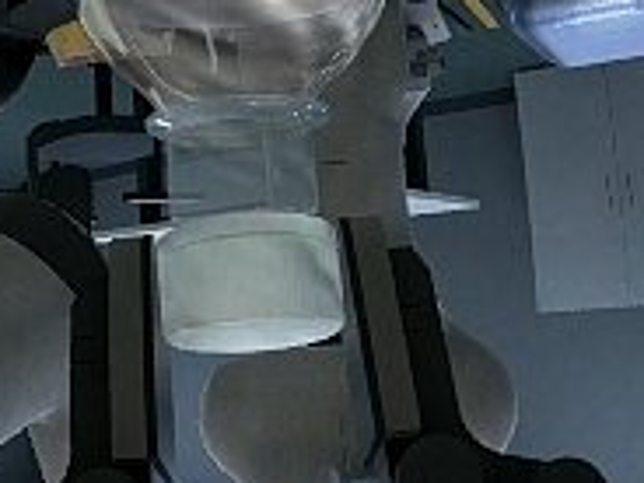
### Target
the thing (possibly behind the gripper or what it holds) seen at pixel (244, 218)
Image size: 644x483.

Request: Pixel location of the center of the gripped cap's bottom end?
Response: (246, 241)
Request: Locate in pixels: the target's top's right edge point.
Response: (319, 212)
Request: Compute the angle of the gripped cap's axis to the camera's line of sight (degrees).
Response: 73°
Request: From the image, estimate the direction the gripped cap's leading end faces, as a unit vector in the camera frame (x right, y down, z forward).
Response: [-0.10, -0.96, 0.27]
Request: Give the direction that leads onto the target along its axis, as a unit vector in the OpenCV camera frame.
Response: [-0.08, -1.00, 0.04]
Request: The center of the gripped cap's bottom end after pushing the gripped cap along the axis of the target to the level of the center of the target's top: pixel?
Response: (244, 218)
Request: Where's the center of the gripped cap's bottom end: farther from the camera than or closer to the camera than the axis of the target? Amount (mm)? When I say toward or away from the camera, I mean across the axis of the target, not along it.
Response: Hard to tell from this view: probably between 18.0 mm closer and 10.0 mm farther. I'd look again from closer, or from another side.
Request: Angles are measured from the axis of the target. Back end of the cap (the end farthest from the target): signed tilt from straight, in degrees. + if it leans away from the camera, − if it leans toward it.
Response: -14°
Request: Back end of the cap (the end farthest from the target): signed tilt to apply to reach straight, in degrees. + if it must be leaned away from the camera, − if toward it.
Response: 14°
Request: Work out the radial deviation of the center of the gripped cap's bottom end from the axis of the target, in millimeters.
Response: 0.4 mm
